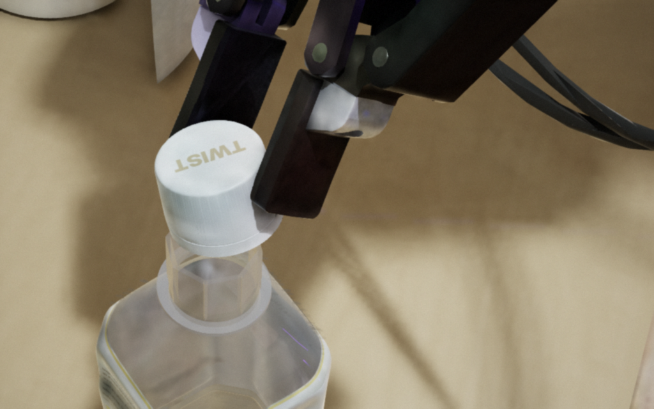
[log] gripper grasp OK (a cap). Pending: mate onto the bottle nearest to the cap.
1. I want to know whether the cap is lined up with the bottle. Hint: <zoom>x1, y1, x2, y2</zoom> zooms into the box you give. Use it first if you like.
<zoom>100, 110, 340, 350</zoom>
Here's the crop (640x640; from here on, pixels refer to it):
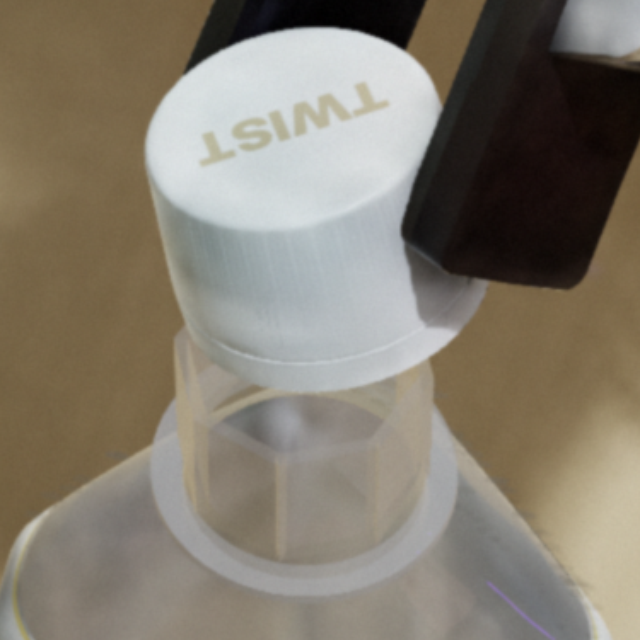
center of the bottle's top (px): (304, 358)
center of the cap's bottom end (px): (336, 277)
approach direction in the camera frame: [-0.06, 0.59, 0.81]
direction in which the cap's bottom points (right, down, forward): [0.16, 0.71, 0.69]
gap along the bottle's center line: 0.9 cm
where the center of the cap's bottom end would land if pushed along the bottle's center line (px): (335, 330)
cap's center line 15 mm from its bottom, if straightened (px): (337, 188)

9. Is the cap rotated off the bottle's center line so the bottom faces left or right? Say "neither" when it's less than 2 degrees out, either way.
right

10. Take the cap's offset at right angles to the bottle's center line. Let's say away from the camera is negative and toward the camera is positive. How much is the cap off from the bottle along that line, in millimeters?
-4 mm

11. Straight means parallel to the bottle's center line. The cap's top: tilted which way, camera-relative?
Away from the camera.

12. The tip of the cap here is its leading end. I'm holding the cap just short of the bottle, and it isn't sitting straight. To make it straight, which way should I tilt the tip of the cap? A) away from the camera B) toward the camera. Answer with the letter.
A

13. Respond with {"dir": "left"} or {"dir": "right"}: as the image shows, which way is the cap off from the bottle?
{"dir": "right"}

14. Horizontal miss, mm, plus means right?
3 mm
